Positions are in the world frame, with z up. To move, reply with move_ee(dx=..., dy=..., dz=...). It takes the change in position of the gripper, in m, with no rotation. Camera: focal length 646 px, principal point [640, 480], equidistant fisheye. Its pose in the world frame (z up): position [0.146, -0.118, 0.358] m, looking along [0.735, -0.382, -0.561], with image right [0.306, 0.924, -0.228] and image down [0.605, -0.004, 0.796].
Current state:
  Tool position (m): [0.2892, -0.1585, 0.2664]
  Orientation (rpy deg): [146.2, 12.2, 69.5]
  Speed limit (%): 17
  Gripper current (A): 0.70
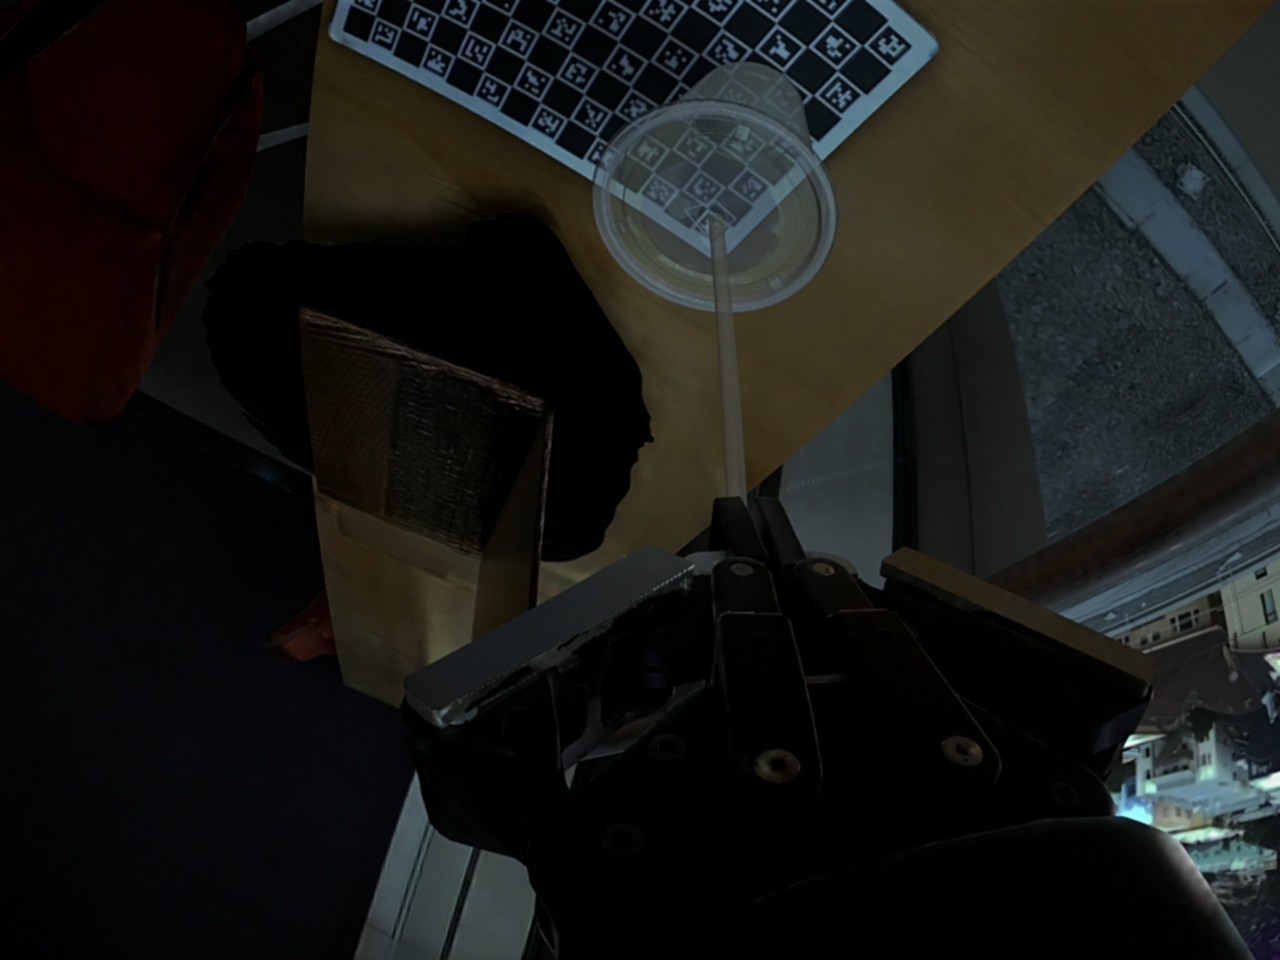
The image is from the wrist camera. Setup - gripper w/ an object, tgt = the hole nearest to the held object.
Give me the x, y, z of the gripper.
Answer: [0.2892, -0.1585, 0.2664]
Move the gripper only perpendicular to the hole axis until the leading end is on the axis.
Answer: move_ee(dx=0.0013, dy=-0.0039, dz=0.0000)
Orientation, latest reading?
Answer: [146.2, 12.2, 69.5]
